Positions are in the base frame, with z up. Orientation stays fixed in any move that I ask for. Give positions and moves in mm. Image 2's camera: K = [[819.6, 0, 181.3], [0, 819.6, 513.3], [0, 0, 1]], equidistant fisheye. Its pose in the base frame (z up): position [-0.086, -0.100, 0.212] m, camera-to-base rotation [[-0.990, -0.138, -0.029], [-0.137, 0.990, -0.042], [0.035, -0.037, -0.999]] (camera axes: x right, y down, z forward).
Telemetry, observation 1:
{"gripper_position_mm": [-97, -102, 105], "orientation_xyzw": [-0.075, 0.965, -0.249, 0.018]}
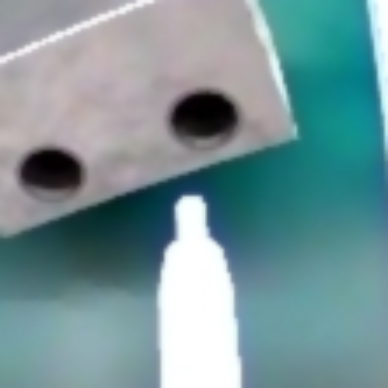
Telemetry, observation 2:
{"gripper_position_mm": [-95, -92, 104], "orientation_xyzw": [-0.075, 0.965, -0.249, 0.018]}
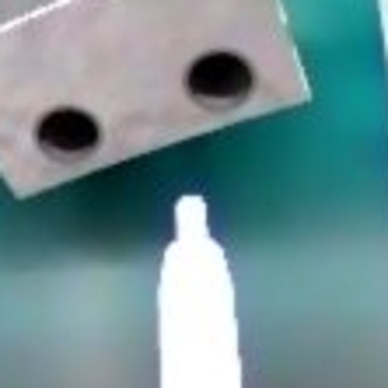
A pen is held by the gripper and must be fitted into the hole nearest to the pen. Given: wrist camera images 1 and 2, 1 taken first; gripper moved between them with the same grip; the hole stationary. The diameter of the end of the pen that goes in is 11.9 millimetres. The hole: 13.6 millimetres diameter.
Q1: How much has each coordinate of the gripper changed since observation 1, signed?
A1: [2, 10, -1]
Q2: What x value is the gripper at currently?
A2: -95
